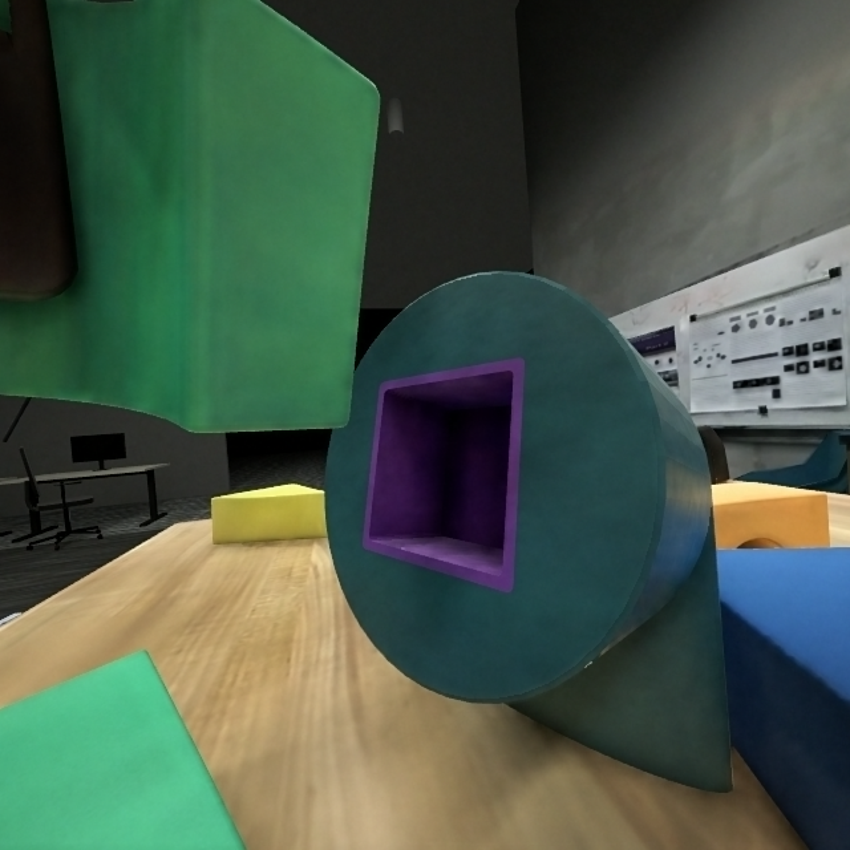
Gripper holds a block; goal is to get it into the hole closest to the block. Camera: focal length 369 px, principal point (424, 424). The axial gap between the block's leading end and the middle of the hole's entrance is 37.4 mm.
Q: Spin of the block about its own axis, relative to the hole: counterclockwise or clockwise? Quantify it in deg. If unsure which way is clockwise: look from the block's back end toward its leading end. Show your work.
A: Across its leading end, its midline runs from (295, 400) to (314, 143)
Matched to the hole, that would run from (310, 402) to (298, 159)
So it's rolled about 17° clockwise
Answer: Clockwise, 17°
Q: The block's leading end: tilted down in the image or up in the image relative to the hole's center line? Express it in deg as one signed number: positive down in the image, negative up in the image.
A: -12
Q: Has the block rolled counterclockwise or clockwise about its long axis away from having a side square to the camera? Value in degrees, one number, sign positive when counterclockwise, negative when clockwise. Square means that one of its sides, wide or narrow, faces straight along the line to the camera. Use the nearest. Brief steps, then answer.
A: Across its leading end, its midline runs from (295, 400) to (314, 143)
Square to the camera, that would run from (289, 396) to (322, 139)
So it's rolled about 7° counterclockwise
Answer: 7
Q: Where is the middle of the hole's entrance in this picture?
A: (431, 465)
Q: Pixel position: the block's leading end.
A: (304, 280)
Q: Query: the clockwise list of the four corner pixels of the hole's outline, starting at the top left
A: (384, 389), (513, 368), (501, 578), (368, 540)
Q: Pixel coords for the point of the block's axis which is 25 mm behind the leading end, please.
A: (86, 226)
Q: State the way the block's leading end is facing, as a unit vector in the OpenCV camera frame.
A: [0.73, -0.03, 0.69]
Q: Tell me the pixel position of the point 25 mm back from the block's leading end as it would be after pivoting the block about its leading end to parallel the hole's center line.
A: (91, 177)
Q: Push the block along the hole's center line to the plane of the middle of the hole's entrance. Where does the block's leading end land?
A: (455, 354)
